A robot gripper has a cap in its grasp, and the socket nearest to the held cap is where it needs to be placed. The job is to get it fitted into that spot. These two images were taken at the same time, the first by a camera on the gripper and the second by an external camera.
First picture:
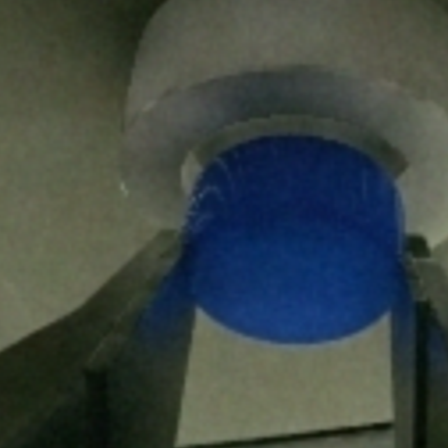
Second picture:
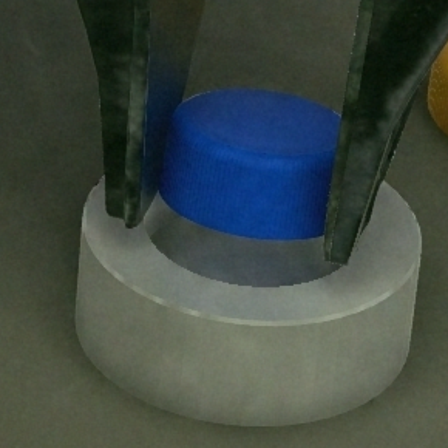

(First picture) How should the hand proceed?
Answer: Swing the cap's back end 10° farther from the camera, pivoting on its leading end. Then push it straight in.
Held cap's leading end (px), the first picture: (296, 213)
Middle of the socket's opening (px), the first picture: (298, 188)
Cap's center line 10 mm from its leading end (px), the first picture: (292, 267)
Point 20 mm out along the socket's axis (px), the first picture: (291, 311)
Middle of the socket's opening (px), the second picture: (253, 225)
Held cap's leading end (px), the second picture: (255, 199)
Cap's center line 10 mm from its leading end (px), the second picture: (263, 141)
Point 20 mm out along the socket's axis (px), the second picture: (263, 119)
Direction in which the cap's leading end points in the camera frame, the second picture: [-0.15, 0.92, 0.37]
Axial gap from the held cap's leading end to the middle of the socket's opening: 4.6 mm
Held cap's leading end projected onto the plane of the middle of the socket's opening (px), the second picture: (252, 223)
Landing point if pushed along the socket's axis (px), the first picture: (297, 186)

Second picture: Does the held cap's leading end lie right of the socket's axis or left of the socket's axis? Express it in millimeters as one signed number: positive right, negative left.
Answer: 0.0
